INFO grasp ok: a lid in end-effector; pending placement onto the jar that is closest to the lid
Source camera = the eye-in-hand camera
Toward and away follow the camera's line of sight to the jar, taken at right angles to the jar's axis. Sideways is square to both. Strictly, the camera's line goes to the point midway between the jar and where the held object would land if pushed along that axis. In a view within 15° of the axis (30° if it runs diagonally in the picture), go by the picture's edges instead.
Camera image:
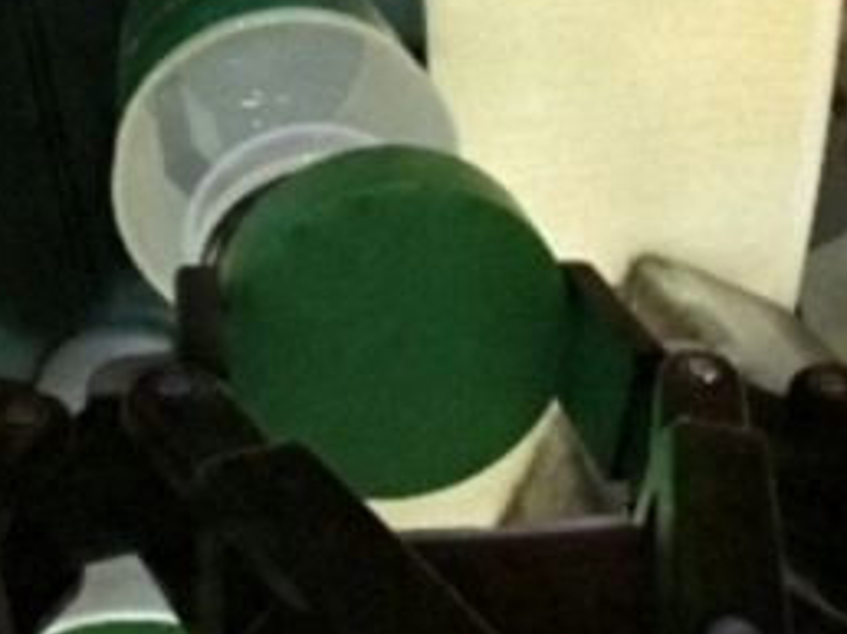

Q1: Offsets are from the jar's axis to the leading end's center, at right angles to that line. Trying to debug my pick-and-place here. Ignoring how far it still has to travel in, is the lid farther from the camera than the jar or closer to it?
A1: Closer
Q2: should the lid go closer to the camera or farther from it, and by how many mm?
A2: farther from the camera, 3.0 mm
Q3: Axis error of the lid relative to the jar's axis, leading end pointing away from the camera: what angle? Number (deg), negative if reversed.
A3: 7
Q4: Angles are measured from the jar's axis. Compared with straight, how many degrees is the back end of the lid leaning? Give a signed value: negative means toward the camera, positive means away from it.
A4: -7°
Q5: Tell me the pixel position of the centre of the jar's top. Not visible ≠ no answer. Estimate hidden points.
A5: (320, 281)
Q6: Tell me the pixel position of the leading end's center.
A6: (382, 306)
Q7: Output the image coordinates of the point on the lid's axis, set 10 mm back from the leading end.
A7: (392, 334)
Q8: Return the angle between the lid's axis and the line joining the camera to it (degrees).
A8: 29
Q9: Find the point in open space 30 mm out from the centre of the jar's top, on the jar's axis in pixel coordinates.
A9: (349, 374)
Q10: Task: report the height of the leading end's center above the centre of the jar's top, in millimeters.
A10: 18.8
